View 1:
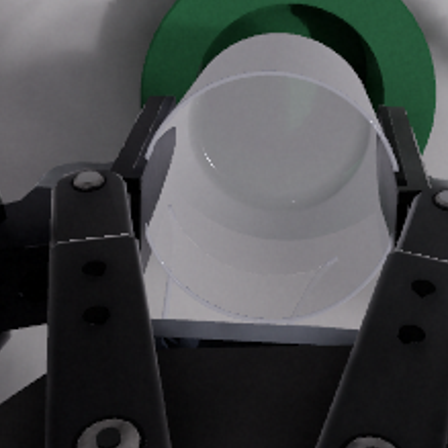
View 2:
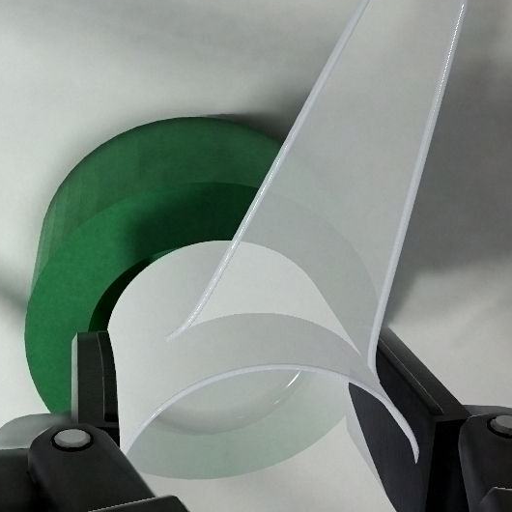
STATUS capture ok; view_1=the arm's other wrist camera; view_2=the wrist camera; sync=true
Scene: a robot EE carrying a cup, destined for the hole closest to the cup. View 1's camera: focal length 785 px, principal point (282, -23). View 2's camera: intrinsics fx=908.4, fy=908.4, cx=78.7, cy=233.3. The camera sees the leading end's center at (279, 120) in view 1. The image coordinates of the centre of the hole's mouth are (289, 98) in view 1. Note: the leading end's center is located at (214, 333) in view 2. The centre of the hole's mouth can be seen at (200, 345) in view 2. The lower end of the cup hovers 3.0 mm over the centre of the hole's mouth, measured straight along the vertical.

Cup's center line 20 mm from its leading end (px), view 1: (275, 148)
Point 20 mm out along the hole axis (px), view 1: (293, 120)
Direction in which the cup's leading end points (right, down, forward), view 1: [0.03, -0.12, 0.99]
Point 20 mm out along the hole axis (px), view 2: (208, 405)
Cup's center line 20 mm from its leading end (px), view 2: (232, 391)
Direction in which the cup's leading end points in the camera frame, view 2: [-0.03, -0.42, 0.91]
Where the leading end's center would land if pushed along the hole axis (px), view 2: (213, 325)
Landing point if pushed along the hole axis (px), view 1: (278, 117)

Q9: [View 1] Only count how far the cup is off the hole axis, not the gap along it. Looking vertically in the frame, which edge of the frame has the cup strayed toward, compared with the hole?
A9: The bottom edge

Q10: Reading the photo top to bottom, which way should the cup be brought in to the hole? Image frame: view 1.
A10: Toward the top

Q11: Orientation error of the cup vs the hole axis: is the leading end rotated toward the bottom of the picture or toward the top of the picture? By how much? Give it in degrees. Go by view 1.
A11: Up, 2 deg

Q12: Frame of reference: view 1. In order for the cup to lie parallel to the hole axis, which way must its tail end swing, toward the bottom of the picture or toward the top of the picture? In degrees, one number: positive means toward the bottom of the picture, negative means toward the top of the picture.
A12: -2

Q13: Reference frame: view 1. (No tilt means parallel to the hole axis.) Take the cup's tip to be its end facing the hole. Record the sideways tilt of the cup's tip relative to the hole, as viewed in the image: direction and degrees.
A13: Right, 4°
